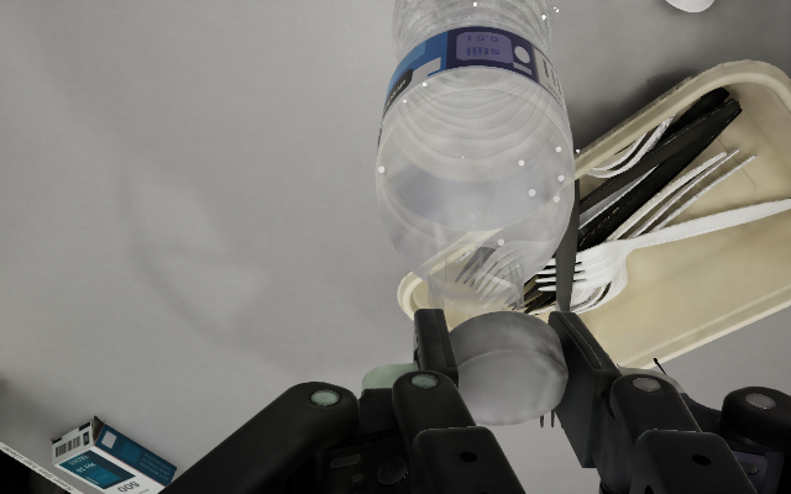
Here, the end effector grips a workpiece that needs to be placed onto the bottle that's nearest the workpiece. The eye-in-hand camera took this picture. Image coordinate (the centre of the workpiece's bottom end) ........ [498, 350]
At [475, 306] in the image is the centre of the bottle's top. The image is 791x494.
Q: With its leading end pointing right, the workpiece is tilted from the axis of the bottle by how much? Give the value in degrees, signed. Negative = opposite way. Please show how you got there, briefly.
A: Leading end at [498, 350]
10 mm back along its center line: [504, 384]
If it were straight, that would be at [500, 384]
The difference has a component of 4.1 px right
At about 4.35 px/mm, that's 4.1 / 4.35 = 0.9 mm
Its rear end leans asin(0.9 / 10) = 5° that way, so its leading end points left
So: -5
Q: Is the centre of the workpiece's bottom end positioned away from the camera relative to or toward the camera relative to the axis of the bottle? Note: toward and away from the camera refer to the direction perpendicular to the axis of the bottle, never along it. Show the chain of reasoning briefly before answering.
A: Leading end at [498, 350], bottle at [475, 306]
Gap along the axis ≈ 9.5 mm
Pushed straight on, it lands at [497, 321]
Its miss has a component of 15.3 px away from the camera
Scale that way ≈ 2.69 px/mm
Offset = 15.3 / 2.69 = 5.7 mm
So: away
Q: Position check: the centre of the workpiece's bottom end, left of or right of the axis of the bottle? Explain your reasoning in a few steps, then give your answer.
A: Leading end at [498, 350], bottle at [475, 306]
Gap along the axis ≈ 9.5 mm
Pushed straight on, it lands at [497, 321]
Its miss has a component of 20.9 px right
Scale that way ≈ 4.0 px/mm
Offset = 20.9 / 4.0 = 5.2 mm
So: right
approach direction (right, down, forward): [0.08, -0.67, 0.74]
